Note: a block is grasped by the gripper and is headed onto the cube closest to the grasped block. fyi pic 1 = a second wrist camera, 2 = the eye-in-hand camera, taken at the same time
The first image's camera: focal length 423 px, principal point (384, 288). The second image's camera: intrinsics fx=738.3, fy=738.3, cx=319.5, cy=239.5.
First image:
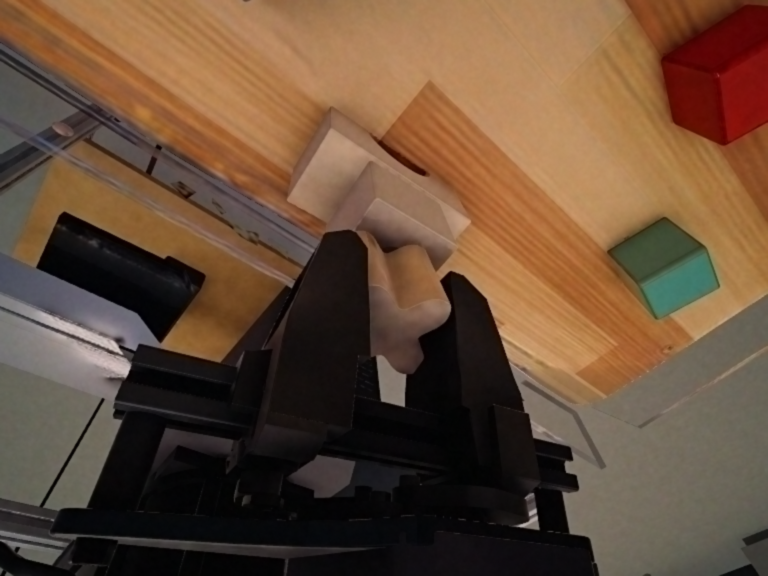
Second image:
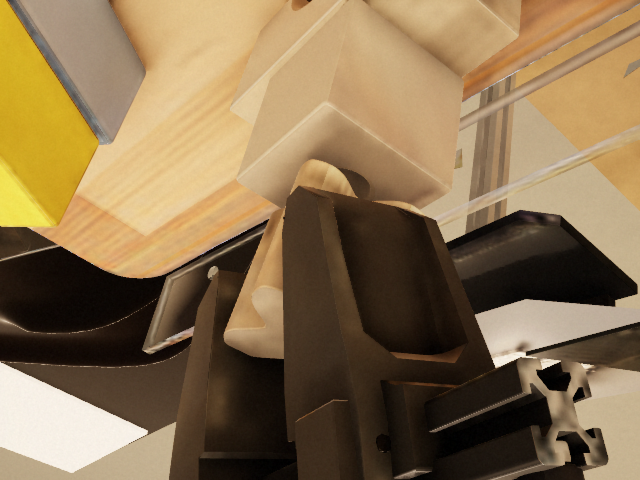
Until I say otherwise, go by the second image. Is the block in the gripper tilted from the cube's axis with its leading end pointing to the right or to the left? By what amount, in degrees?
Right, 4°

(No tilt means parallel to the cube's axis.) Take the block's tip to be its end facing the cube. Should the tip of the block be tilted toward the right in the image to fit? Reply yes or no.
no

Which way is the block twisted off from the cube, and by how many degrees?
Counterclockwise, 14°

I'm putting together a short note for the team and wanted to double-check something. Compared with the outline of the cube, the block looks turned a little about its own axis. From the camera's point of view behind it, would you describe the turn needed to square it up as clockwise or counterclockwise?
Clockwise

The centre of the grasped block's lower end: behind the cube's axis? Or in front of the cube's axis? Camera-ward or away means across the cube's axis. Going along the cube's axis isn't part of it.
Behind

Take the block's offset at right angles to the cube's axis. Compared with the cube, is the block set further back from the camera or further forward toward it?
Further back

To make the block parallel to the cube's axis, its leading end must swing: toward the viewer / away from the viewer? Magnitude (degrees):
Toward, 2°

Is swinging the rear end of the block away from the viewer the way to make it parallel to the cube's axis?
Yes
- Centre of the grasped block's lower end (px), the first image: (376, 273)
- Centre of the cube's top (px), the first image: (390, 260)
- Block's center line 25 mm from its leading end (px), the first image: (389, 326)
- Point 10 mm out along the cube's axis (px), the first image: (394, 279)
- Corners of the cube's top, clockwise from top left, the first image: (376, 196), (460, 247), (402, 312), (321, 273)
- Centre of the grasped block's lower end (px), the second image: (344, 219)
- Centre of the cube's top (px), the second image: (339, 186)
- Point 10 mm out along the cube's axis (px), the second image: (329, 229)
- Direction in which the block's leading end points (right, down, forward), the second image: [0.25, -0.76, 0.60]
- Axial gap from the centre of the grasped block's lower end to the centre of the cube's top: 3.8 mm
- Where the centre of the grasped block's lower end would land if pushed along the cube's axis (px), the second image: (347, 203)
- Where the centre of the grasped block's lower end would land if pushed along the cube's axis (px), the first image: (375, 266)

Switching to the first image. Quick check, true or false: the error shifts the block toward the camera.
False

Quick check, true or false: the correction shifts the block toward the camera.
True

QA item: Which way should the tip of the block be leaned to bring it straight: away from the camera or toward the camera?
The tip should be leaned 3° toward the camera.

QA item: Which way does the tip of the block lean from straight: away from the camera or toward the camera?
The tip leans 3° away from the camera.
